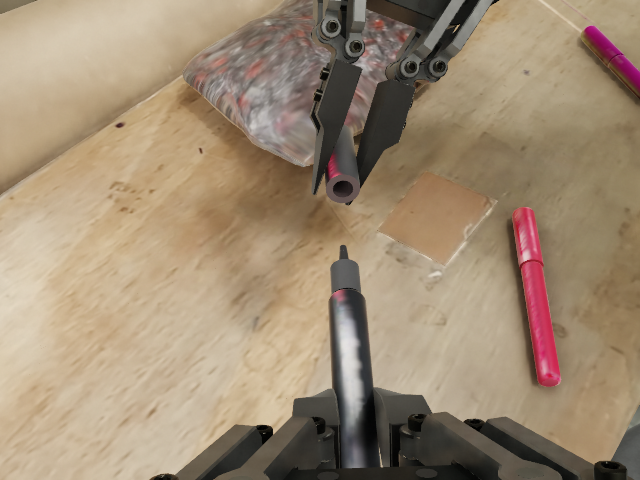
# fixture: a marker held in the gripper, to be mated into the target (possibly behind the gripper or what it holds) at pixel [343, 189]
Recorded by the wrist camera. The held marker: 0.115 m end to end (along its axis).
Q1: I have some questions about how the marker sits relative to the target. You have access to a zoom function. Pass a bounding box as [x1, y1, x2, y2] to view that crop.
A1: [260, 160, 440, 340]
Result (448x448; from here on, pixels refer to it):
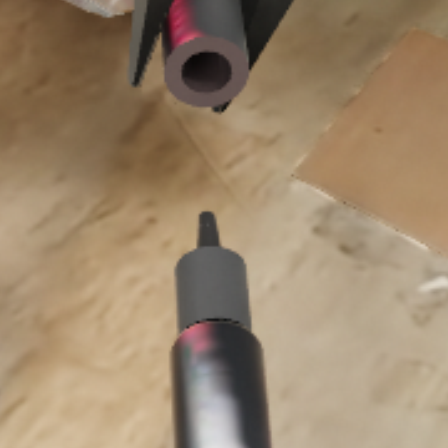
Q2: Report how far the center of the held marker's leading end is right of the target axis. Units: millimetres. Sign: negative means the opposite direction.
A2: -2.4
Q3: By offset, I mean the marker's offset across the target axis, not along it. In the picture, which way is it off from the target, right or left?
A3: left
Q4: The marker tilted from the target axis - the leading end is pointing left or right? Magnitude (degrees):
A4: right, 1°
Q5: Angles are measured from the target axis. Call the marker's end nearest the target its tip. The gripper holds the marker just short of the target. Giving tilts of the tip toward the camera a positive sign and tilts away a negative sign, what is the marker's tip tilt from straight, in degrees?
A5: +7°
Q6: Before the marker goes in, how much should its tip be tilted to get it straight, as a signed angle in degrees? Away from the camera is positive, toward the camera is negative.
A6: +7°
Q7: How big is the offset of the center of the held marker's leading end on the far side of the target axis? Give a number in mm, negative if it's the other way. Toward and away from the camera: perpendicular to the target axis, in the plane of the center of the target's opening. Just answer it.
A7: +7.0
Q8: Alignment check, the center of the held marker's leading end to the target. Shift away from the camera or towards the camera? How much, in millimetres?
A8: towards, 7.0 mm
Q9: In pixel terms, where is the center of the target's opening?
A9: (206, 72)
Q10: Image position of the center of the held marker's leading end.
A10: (206, 215)
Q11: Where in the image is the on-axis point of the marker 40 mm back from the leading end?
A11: (219, 407)
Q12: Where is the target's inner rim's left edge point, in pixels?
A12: (181, 74)
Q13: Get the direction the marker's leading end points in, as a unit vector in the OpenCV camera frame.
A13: [-0.02, -0.71, 0.71]
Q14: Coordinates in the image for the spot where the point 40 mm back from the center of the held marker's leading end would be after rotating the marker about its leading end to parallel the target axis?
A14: (222, 386)
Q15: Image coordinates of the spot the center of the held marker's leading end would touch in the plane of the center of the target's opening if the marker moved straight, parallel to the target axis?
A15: (196, 105)
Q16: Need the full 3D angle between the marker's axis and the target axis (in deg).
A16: 7°
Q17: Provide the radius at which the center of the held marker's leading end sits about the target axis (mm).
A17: 7.4 mm
